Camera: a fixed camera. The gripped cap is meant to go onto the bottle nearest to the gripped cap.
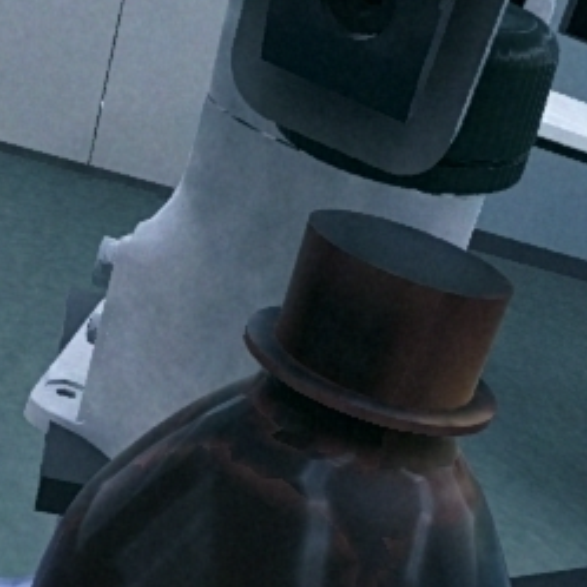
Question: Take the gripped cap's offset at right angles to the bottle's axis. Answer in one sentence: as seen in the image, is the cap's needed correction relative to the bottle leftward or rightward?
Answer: Its needed correction is rightward.

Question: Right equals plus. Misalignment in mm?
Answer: -5.3 mm

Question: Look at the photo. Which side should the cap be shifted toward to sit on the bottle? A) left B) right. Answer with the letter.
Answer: B

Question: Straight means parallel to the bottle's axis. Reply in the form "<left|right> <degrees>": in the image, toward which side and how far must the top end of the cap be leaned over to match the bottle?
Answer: right 6.6

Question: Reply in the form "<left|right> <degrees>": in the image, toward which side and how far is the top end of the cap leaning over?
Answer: left 6.6

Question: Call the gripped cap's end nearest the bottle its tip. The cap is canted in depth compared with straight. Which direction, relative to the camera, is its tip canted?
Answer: Away from the camera
